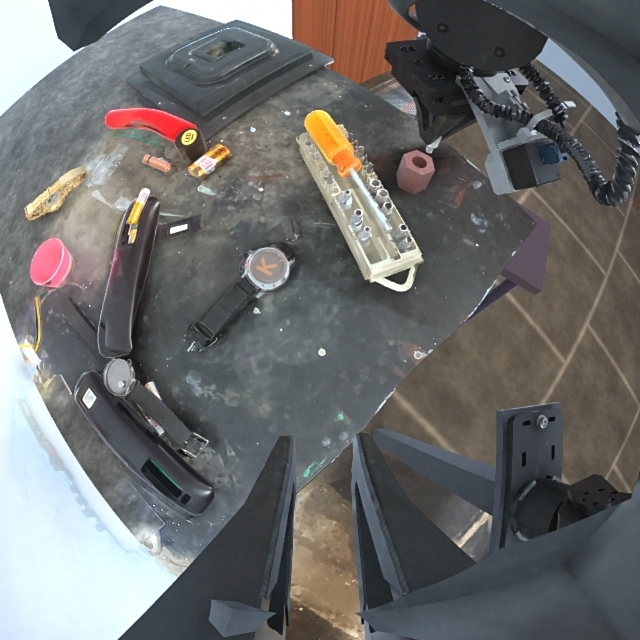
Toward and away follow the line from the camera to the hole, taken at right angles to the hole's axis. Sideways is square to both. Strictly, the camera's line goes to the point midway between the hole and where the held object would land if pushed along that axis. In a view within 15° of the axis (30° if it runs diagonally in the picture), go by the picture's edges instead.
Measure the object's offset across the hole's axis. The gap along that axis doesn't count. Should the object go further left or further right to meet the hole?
left
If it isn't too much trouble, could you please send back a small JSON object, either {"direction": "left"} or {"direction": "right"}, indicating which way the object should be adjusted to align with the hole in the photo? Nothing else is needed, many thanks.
{"direction": "left"}
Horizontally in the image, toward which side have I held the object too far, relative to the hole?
The right.
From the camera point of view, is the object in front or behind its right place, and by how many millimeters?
In front, 4 mm
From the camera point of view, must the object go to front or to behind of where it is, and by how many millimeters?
To behind, 4 mm
